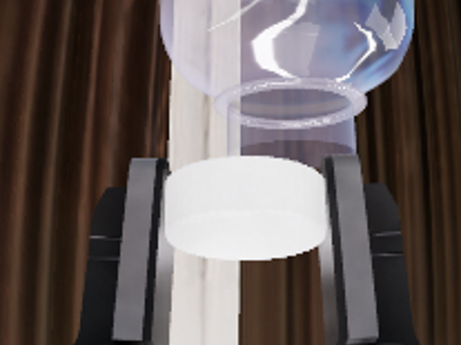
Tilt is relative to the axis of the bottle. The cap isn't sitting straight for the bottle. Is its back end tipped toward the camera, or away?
Toward
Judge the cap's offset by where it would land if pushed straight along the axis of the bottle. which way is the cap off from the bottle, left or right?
left
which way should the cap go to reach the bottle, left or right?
right
